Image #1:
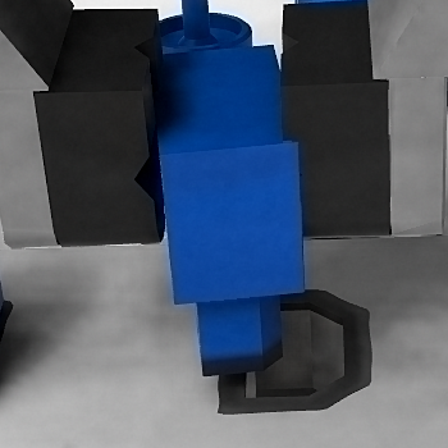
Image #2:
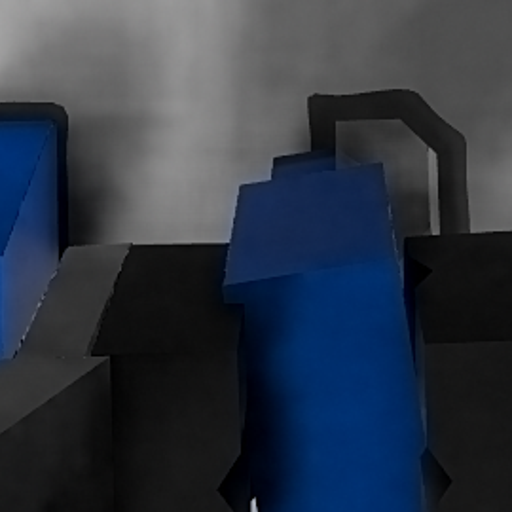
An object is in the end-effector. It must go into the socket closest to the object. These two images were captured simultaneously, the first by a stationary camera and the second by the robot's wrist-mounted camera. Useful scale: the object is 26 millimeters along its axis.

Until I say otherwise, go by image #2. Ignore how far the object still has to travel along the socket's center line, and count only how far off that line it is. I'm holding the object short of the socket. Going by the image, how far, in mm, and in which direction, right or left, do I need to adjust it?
5.9 mm, right

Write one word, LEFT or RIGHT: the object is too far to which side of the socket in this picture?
LEFT

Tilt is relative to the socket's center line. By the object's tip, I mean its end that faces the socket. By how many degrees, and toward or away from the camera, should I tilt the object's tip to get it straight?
4 degrees, away from the camera.

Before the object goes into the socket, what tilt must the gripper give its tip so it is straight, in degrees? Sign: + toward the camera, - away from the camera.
-4°

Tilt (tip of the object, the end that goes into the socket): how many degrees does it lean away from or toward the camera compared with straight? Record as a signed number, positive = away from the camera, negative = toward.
-4°
